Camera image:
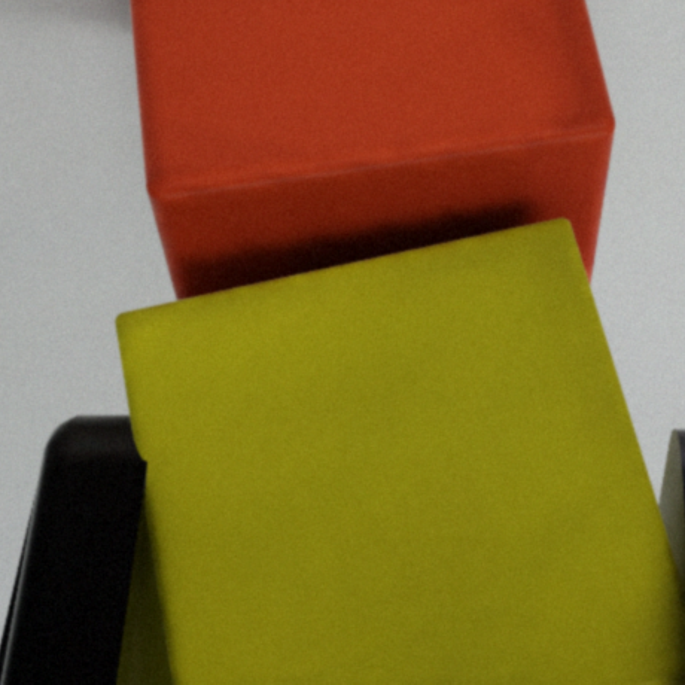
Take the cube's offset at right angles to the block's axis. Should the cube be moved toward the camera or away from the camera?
toward the camera
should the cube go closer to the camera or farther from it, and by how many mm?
closer to the camera, 5.2 mm
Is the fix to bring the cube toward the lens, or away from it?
Toward the lens, 5.2 mm.
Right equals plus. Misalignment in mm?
-3.5 mm
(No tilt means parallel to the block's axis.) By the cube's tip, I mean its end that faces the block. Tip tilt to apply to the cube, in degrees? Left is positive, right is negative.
-3°
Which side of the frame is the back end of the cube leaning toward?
Right
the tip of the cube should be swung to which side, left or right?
right
